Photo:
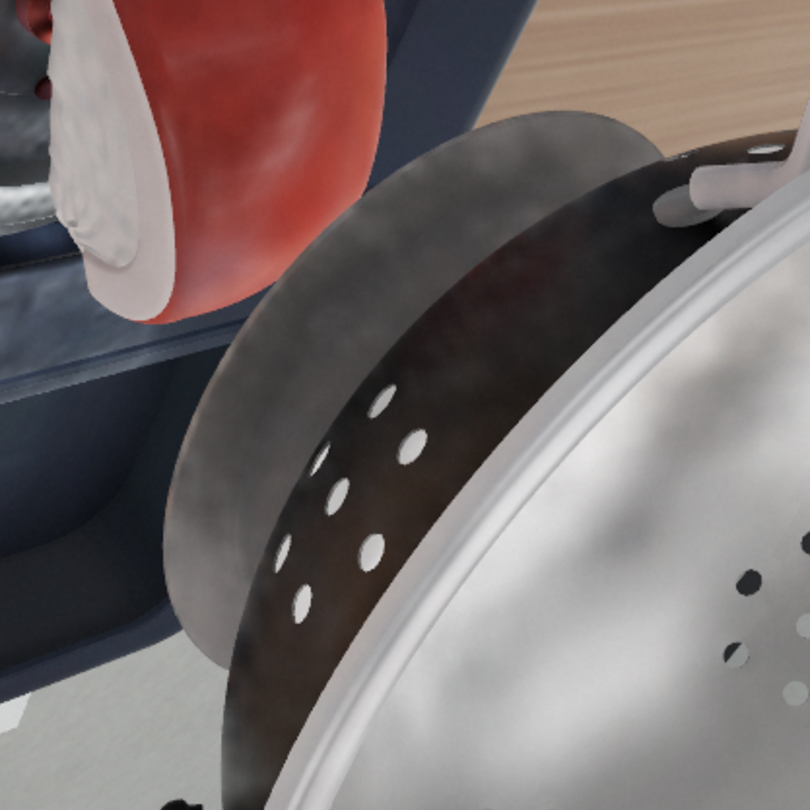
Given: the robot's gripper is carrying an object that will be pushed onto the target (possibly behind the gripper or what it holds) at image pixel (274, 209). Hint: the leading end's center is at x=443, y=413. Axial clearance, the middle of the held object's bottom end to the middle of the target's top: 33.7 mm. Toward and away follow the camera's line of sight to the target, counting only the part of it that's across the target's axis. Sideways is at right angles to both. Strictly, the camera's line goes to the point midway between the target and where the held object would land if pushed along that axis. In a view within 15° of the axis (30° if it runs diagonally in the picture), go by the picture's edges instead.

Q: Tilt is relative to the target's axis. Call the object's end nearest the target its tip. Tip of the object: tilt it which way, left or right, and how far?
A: 7° to the right
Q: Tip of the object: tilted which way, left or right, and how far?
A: 7° to the left
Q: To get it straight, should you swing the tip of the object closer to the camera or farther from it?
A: closer
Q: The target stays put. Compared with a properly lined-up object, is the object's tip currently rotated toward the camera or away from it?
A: The tip is rotated 11° away from the camera.
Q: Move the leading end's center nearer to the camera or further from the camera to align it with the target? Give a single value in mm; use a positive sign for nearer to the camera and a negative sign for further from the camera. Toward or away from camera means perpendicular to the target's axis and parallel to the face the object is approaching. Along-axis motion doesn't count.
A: -9.1
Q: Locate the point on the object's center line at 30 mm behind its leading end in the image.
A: x=683, y=616
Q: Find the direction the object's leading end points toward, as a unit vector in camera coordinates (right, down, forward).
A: [-0.60, -0.53, 0.60]
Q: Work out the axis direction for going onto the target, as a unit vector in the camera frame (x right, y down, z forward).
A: [-0.58, -0.68, 0.44]
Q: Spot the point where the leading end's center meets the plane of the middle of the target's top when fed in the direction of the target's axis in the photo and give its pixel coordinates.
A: x=237, y=177
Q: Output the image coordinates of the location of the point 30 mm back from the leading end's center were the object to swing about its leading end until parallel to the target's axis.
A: x=664, y=665
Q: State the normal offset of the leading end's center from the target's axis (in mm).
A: 9.1 mm
